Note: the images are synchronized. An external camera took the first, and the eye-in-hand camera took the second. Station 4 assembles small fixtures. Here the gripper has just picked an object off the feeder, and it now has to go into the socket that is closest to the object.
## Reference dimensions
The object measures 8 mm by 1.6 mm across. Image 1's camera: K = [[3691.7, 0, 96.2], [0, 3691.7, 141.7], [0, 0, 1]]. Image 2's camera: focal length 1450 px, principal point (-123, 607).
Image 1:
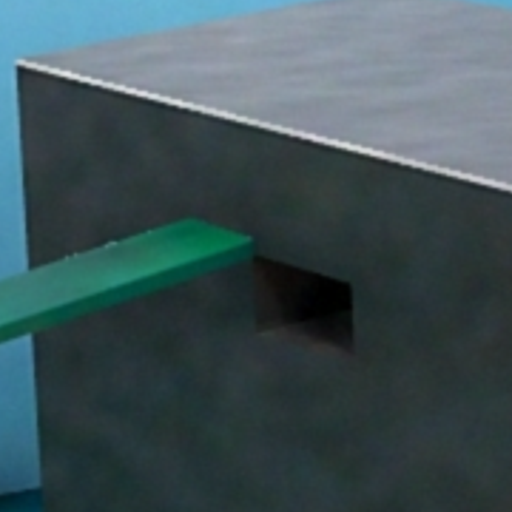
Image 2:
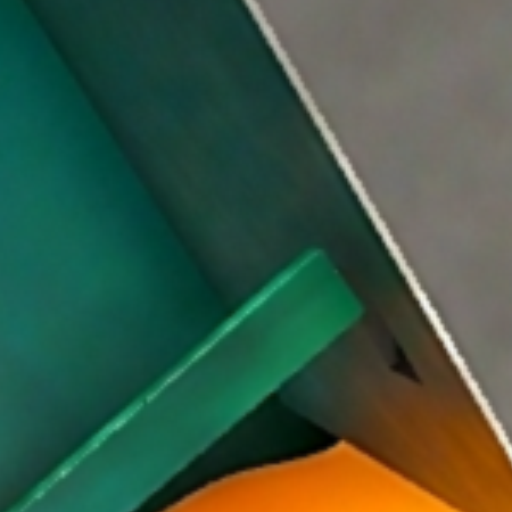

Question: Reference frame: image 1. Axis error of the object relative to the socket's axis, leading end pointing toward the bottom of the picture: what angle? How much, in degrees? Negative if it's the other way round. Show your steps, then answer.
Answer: Leading end at (223, 236)
10 mm back along its center line: (134, 266)
If it were straight, that would be at (126, 259)
The difference has a component of 8.6 px toward the bottom of the picture
At about 12.12 px/mm, that's 8.6 / 12.12 = 0.7 mm
Its rear end leans asin(0.7 / 10) = 4° that way, so its leading end points toward the top of the picture
So: -4
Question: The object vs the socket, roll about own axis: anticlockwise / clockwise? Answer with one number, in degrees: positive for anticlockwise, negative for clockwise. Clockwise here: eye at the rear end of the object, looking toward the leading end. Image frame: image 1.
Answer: -5
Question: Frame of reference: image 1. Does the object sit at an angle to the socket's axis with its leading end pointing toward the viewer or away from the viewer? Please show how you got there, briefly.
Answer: If it were straight, the object would be seen about 55° from end-on
It's seen about 51° from end-on
Its rear end leans 55 - 51 = 4° toward the viewer, so its leading end points away from the viewer
So: Away
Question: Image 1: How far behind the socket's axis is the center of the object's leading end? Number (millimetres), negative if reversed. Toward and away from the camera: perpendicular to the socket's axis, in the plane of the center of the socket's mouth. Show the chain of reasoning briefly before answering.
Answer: Image 1: leading end at (223, 236), socket at (302, 308)
Image 2: leading end at (340, 277), socket at (374, 323)
Let g be the gap along the axis, d the offset away from image 1's camera, and s the offset downward in image 1
s ≈ -7.4 mm
In image 1 it looks 4.9 mm out along the axis: 0.81 g + 0.58 d + 0.01 s = 4.9
In image 2 it looks -5.2 mm across the axis (down is positive): -1.0 d - 0.1 s = -5.2
Solving: g = 1.9 mm, d = 5.9 mm
So: 5.9
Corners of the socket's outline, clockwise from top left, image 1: (251, 253), (351, 283), (354, 365), (255, 332)
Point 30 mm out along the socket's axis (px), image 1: (1, 384)
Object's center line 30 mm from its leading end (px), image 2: (87, 496)
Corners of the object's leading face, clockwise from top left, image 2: (313, 243), (320, 247), (367, 311), (359, 306)
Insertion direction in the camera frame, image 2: [0.79, -0.60, -0.13]
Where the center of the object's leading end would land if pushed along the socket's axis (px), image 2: (357, 264)
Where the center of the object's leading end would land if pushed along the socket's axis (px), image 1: (241, 232)
